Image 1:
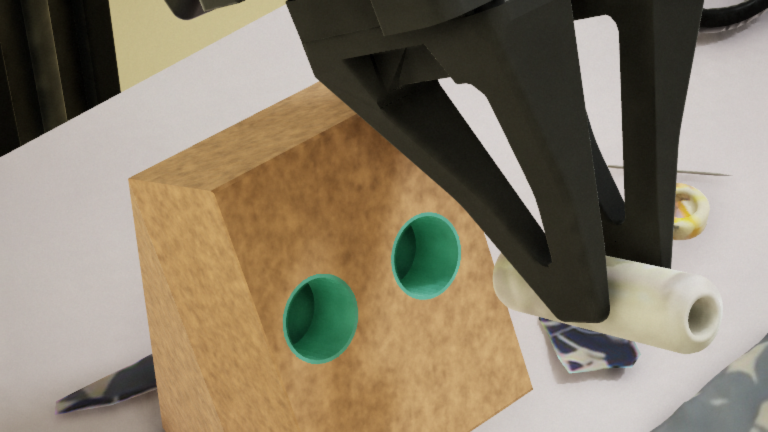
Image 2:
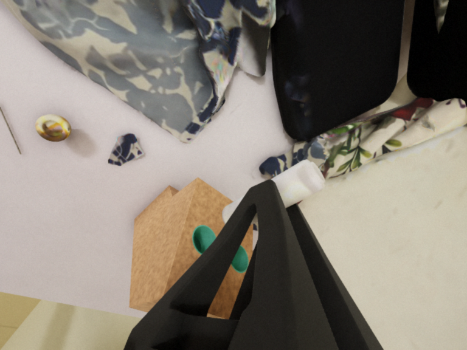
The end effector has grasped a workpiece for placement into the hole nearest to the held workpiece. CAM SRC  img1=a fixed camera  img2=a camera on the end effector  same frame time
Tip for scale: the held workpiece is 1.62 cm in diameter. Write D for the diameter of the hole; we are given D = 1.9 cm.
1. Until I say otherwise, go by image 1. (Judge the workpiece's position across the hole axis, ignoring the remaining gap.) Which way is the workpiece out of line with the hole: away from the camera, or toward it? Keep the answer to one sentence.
It is out of line away from the camera.

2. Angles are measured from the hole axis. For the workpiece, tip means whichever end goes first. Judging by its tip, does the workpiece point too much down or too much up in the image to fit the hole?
up

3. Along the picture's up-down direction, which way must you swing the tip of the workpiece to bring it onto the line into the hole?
Downward
